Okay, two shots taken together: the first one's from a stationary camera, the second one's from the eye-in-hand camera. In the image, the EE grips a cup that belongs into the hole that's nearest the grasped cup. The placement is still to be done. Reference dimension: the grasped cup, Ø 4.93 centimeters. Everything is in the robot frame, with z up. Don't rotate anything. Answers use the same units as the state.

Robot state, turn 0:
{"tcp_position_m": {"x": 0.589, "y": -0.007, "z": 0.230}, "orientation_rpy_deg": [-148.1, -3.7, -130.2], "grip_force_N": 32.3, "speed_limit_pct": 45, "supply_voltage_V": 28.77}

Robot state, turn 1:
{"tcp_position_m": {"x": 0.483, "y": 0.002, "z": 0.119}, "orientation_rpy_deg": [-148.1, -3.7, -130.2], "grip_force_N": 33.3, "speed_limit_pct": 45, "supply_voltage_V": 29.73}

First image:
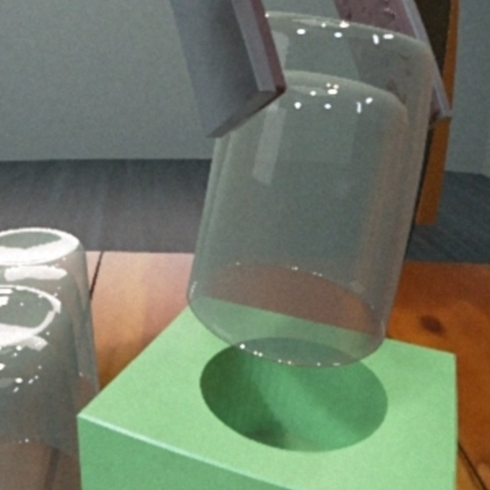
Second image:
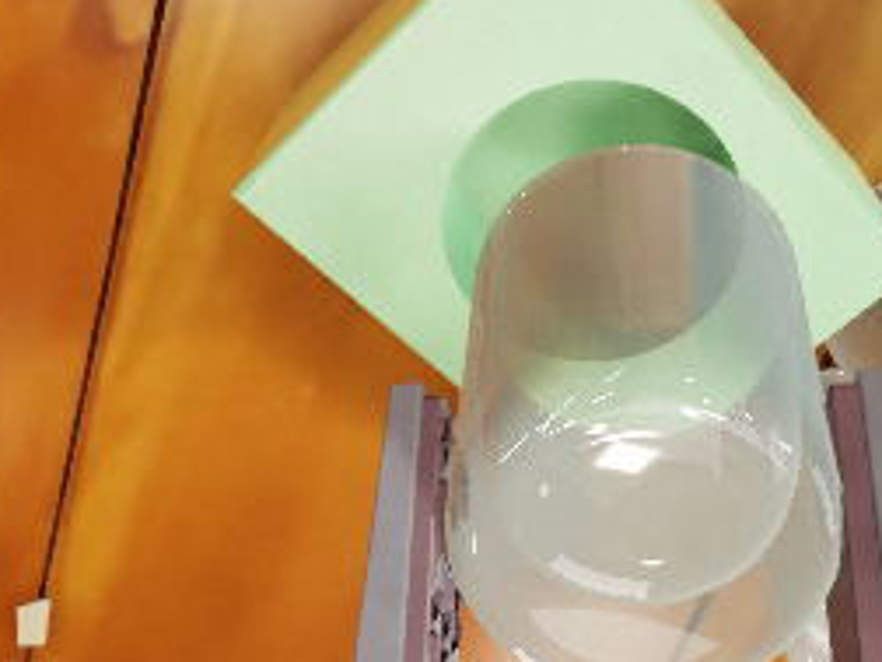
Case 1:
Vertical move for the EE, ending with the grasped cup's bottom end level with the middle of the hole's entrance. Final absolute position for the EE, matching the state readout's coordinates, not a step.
{"x": 0.483, "y": 0.002, "z": 0.096}
